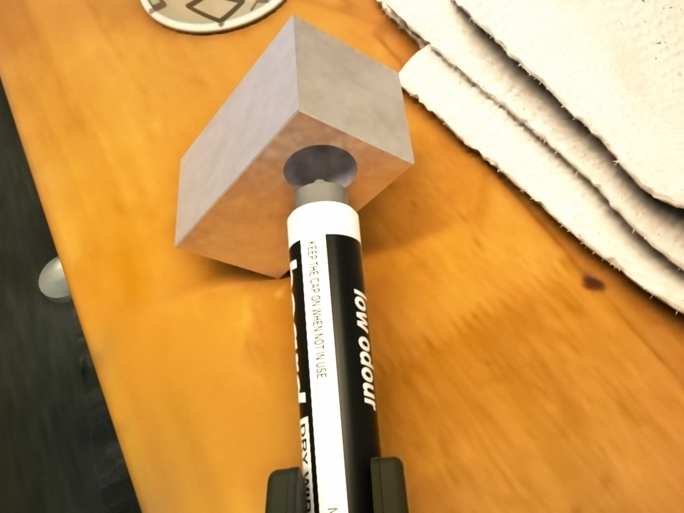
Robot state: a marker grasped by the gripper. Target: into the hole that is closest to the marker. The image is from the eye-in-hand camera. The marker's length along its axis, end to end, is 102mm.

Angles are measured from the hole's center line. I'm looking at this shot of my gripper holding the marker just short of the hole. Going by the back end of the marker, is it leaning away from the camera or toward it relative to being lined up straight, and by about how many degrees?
Away from the camera, 11°
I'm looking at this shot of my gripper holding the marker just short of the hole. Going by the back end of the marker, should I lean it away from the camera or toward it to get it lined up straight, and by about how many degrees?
Toward the camera, 11°
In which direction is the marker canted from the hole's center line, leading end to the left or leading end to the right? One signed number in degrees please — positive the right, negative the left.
0
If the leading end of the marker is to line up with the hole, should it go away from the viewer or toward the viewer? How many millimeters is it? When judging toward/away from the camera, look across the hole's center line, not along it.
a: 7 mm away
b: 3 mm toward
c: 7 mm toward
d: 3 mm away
b
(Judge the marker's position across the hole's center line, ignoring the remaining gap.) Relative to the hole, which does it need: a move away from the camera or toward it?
toward
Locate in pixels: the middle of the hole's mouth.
x=320, y=170
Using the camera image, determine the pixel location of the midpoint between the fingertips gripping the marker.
x=341, y=488
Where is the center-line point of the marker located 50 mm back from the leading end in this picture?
x=335, y=370
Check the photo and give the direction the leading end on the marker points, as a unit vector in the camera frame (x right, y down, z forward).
[-0.08, -0.92, 0.38]
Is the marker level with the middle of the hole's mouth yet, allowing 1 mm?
Yes
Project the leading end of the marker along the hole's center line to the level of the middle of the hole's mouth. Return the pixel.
x=319, y=178
